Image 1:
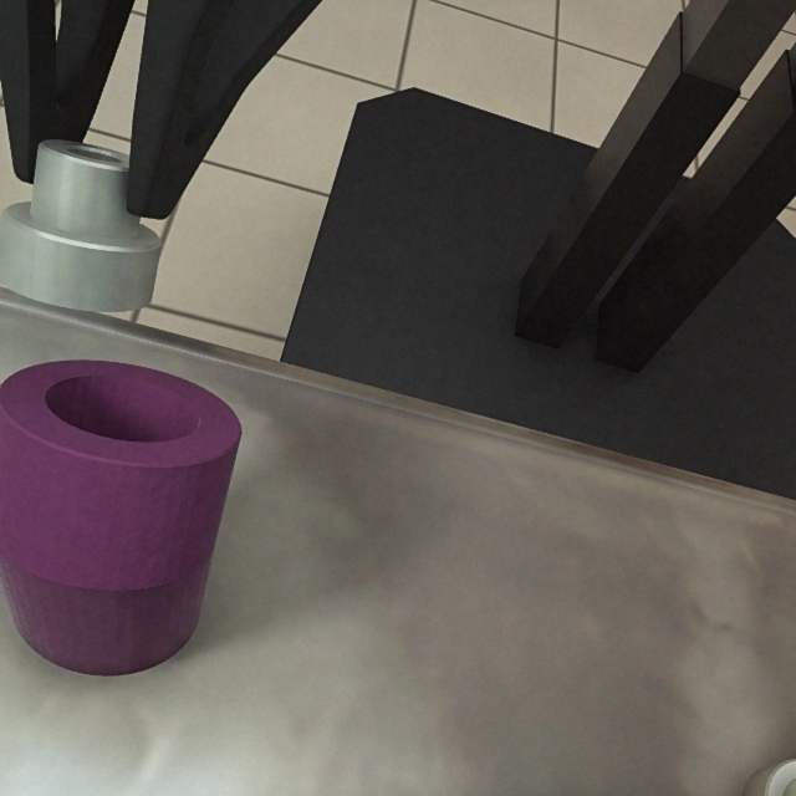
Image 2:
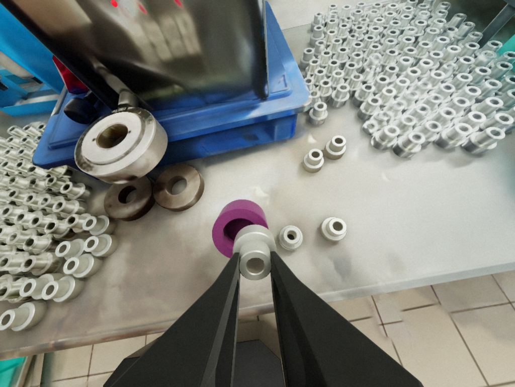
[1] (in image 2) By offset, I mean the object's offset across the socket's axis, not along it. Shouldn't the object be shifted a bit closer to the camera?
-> No

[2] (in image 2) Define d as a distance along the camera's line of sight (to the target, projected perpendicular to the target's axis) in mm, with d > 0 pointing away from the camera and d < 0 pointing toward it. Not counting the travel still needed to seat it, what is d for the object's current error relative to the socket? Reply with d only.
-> -7.1

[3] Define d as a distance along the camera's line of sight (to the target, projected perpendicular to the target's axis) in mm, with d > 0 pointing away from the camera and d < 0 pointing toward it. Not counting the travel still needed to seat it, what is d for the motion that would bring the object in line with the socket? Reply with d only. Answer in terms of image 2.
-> 7.1

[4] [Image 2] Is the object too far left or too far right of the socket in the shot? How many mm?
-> Right, 11.5 mm

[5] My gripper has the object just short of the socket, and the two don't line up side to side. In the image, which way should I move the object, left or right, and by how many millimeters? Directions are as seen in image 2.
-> Left, 11.5 mm

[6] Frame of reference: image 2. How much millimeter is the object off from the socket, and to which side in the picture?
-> 11.5 mm to the right
